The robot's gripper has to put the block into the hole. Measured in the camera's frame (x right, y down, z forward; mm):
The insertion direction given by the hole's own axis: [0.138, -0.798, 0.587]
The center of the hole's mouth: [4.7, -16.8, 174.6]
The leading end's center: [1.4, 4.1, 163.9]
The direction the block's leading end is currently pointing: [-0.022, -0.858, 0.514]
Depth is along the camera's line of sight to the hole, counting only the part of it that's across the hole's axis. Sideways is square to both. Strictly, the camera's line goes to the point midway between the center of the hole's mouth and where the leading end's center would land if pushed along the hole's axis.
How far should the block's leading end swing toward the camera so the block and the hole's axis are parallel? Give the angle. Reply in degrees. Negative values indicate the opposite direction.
-5
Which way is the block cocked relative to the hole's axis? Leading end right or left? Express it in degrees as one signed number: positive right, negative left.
-10
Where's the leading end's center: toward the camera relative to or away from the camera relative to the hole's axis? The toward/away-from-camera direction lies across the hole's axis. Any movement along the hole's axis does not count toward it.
away
